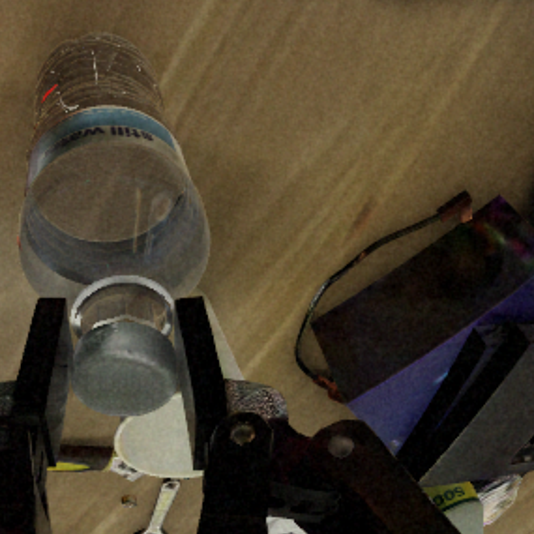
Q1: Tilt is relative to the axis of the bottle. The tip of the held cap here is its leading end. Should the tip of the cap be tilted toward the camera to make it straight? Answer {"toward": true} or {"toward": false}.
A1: {"toward": false}
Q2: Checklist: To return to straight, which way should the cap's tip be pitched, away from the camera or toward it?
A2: The tip should be pitched 3° away from the camera.
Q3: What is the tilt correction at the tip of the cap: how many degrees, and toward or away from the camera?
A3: 3° away from the camera
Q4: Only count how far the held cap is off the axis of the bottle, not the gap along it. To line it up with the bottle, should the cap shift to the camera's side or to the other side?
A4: the other side
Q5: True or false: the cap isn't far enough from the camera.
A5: True
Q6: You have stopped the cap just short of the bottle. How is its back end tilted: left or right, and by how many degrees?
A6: Left, 4°
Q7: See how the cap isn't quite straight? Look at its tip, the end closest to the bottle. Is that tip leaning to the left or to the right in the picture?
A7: Right
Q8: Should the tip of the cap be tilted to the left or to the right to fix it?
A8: The tip should be tilted to the left.
